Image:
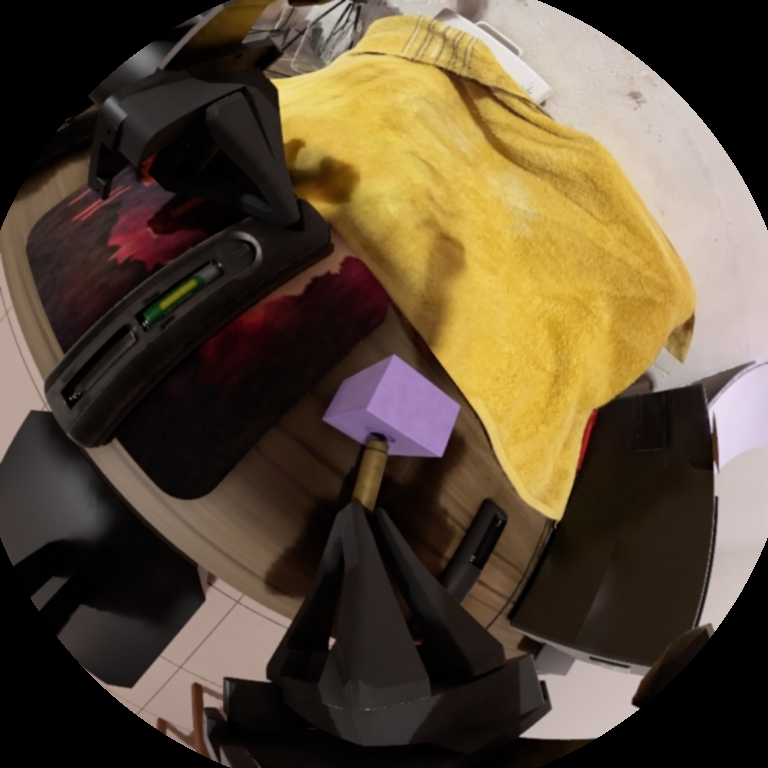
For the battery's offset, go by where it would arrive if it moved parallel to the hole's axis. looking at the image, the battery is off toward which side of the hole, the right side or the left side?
the right side
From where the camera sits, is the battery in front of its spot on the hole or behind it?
in front
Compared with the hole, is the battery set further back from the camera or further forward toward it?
Further forward
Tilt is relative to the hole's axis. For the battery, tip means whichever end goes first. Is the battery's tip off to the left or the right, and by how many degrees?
The left, 10°
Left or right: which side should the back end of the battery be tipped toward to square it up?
Left
